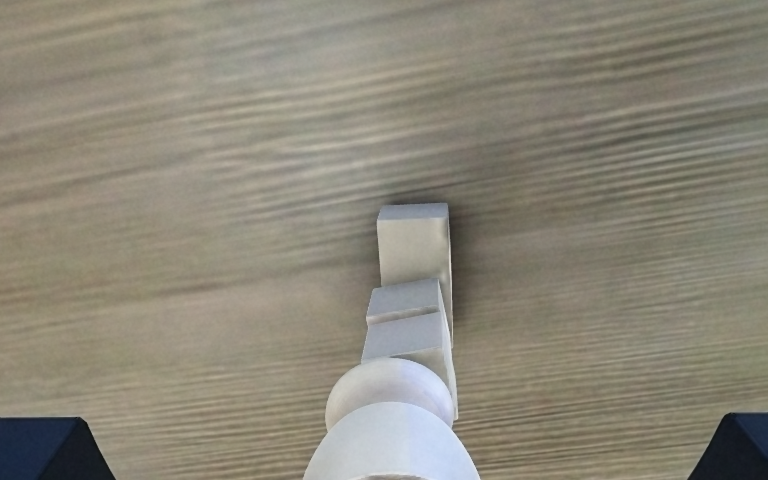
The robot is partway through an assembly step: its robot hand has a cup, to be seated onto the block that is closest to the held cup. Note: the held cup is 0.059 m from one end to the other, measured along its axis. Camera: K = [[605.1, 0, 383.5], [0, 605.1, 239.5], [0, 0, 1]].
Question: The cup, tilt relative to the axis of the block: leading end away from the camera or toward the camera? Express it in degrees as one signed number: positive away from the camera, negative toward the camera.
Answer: 0
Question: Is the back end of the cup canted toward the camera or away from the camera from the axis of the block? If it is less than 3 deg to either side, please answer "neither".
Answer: neither
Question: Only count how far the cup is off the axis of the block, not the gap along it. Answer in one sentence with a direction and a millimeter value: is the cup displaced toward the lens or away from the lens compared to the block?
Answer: It is displaced 1.7 mm toward the lens.
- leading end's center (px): (389, 413)
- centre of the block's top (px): (409, 392)
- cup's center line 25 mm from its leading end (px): (390, 465)
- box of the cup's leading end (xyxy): [326, 357, 452, 466]
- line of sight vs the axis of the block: 32 deg
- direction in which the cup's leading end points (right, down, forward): [0.00, -0.31, 0.95]
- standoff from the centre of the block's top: 15.7 mm
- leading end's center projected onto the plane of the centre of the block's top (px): (392, 387)
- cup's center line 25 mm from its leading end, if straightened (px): (384, 465)
